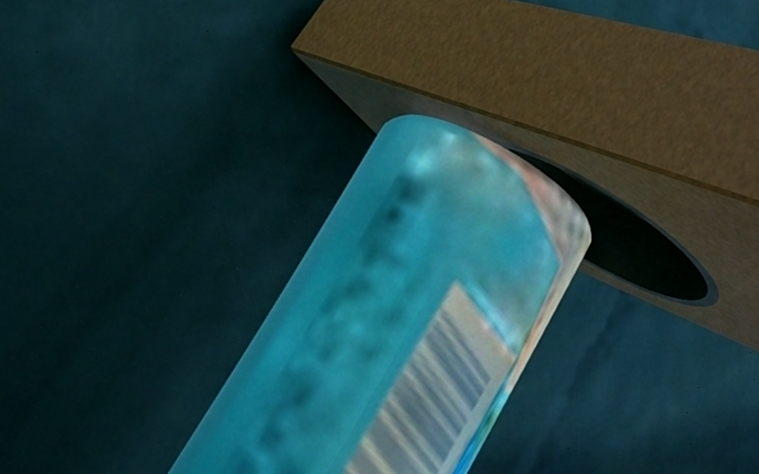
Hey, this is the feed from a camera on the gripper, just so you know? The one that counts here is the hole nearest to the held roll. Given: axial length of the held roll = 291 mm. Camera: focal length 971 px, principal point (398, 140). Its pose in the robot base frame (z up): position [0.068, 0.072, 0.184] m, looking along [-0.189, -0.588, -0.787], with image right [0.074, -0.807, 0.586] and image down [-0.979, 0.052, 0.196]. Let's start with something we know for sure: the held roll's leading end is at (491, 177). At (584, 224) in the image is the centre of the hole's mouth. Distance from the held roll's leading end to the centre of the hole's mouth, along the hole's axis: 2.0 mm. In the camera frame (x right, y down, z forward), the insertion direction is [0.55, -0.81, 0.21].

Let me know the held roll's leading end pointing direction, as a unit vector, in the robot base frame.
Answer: [0.80, -0.60, -0.06]
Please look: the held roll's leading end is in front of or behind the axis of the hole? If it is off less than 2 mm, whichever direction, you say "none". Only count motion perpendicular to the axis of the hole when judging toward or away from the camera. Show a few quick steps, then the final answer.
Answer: Leading end at (491, 177), hole at (584, 224)
Gap along the axis ≈ 2.0 mm
Pushed straight in, it lands at (497, 168)
Its miss has a component of 1.4 px toward the viewer
Scale that way ≈ 1.25 px/mm
Offset = 1.4 / 1.25 = 1.1 mm
So: none
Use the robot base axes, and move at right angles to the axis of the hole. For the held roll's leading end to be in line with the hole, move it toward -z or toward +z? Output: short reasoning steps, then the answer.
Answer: Move to the right ≈ 19.6 mm, along [-0.43, -0.56, 0.71]
Move away from the viewer ≈ 1.1 mm, along [-0.43, -0.57, -0.70]
z: 19.6 × 0.71 + 1.1 × -0.7 = 13.1 mm
So: +z
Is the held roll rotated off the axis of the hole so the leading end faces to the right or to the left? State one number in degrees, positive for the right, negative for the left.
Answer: -3
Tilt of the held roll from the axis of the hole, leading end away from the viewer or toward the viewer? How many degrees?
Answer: away, 2°
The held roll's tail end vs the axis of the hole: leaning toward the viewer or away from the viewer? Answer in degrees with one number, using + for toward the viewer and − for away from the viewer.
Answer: 2
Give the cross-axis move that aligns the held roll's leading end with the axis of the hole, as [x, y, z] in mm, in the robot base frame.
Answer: [-8.9, -11.5, 13.2]
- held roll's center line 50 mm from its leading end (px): (355, 410)
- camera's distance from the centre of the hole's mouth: 18.9 cm
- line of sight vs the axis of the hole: 76°
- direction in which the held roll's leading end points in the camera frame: [0.51, -0.82, 0.25]
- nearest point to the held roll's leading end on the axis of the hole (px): (578, 233)
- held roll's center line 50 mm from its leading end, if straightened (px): (345, 402)
